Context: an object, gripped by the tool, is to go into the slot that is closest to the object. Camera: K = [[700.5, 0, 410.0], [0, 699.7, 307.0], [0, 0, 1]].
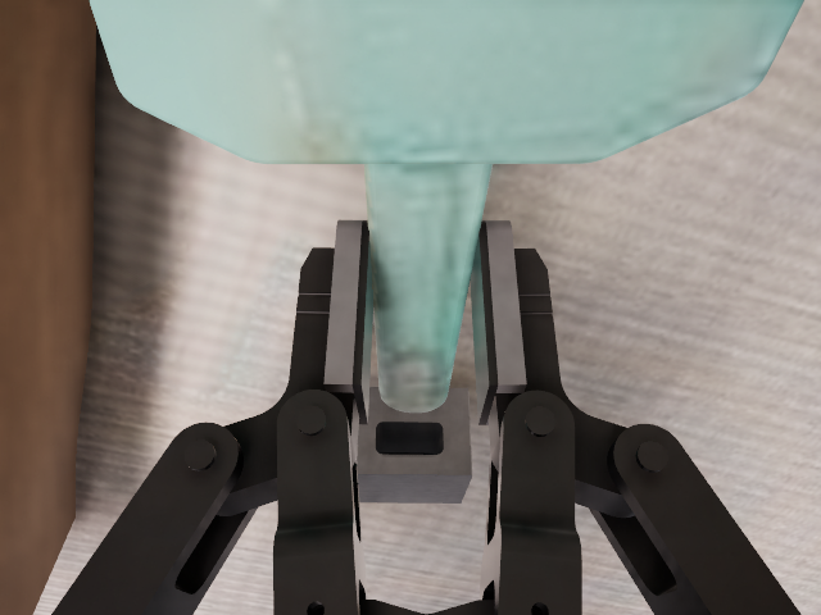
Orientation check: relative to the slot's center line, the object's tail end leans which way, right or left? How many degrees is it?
2 degrees left

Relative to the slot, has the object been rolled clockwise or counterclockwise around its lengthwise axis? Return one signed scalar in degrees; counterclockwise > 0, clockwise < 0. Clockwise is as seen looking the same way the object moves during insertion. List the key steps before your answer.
Across its leading end, its midline runs from [393, 400] to [433, 401]
Matched to the slot, that would run from [393, 401] to [433, 401]
So it's rolled about 1° clockwise
=> -1

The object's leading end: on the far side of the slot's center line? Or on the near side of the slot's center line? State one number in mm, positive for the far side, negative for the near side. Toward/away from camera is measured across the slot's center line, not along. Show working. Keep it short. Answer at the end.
Leading end at [413, 401], slot at [409, 438]
Gap along the axis ≈ 30.7 mm
Pushed straight in, it lands at [409, 437]
Its miss has a component of 0.4 px to the far side
Scale that way ≈ 3.16 px/mm
Offset = 0.4 / 3.16 = 0.1 mm
=> 0.1

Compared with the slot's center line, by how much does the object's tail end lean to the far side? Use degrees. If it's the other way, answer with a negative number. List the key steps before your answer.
Leading end at [413, 401]
50 mm back along its center line: [421, 266]
If it were straight, that would be at [423, 313]
The difference has a component of 50.1 px to the far side
At about 4.12 px/mm, that's 50.1 / 4.12 = 12.2 mm
Its tail end leans asin(12.2 / 50) = 14° that way, so its leading end points to the near side
=> 14
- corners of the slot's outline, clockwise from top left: [376, 421], [442, 422], [443, 454], [375, 454]
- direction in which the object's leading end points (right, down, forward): [-0.03, 0.68, 0.73]
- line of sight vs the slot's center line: 18 degrees
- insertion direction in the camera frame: [-0.04, 0.48, 0.88]
